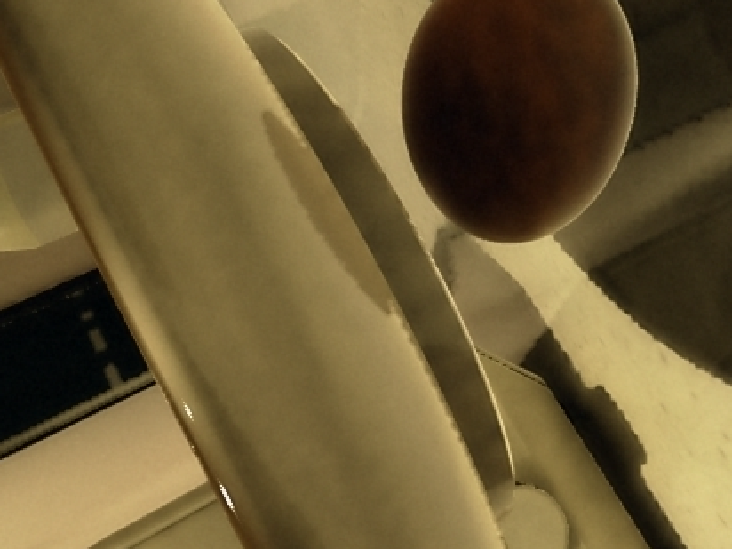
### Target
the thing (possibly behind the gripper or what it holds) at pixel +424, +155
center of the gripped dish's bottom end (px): (366, 275)
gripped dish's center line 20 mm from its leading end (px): (257, 333)
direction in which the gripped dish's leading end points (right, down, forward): [0.85, -0.43, 0.29]
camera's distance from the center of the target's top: 16.8 cm
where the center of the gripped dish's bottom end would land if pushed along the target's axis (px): (471, 224)
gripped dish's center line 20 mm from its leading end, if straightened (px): (255, 329)
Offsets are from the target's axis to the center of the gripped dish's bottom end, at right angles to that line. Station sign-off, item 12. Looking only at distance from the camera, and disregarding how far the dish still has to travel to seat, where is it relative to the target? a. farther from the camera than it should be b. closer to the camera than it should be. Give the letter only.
b
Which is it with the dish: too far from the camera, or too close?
Too close to the camera, 6.7 mm.
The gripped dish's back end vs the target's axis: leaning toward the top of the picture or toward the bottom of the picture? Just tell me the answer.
down
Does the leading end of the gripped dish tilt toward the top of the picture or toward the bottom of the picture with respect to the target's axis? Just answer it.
up
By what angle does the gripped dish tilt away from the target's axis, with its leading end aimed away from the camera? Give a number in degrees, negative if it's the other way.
-1.0
